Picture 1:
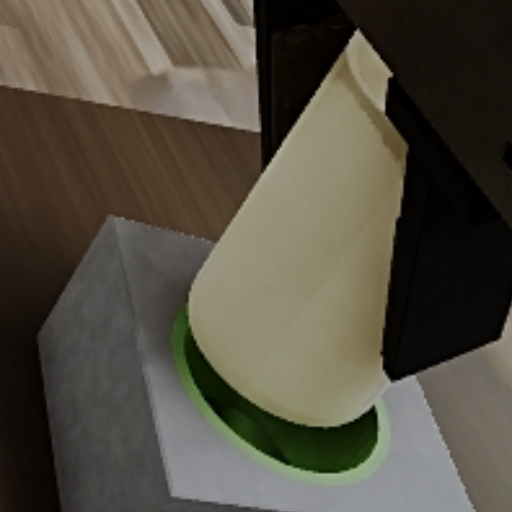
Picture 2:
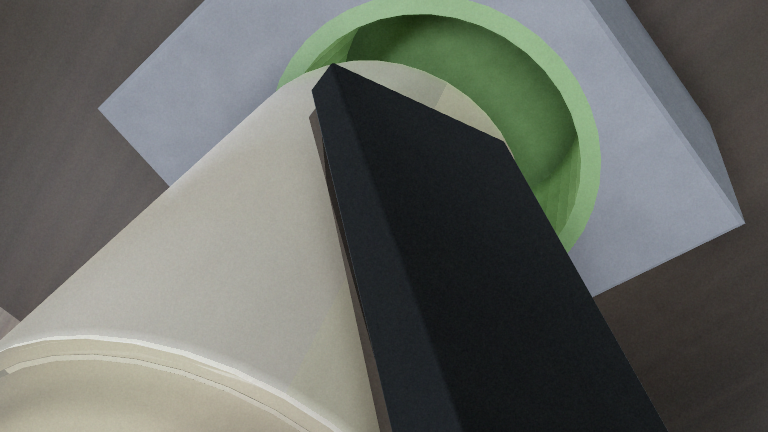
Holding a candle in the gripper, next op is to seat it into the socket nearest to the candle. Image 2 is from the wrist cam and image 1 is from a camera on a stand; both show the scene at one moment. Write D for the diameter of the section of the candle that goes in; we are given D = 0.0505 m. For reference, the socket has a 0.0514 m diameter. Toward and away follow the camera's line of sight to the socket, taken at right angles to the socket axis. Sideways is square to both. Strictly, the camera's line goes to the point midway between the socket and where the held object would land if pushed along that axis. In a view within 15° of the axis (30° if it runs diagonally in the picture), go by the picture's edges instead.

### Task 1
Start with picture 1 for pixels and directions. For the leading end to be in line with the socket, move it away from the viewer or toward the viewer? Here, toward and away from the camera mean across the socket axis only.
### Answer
toward
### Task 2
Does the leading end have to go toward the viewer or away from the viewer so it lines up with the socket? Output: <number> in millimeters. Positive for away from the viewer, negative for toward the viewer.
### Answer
-7.4
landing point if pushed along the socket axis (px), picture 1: (275, 351)
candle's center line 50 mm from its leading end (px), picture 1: (394, 190)
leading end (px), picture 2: (381, 195)
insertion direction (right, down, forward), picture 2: [0.25, -0.47, 0.85]
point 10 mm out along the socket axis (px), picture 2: (412, 191)
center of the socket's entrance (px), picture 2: (425, 166)
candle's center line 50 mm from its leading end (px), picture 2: (275, 390)
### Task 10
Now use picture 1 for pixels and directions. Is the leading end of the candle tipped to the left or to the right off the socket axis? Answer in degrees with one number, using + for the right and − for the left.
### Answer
1
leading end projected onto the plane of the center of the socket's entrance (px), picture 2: (383, 190)
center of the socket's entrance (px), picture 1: (284, 381)
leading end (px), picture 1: (279, 346)
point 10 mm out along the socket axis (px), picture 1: (306, 352)
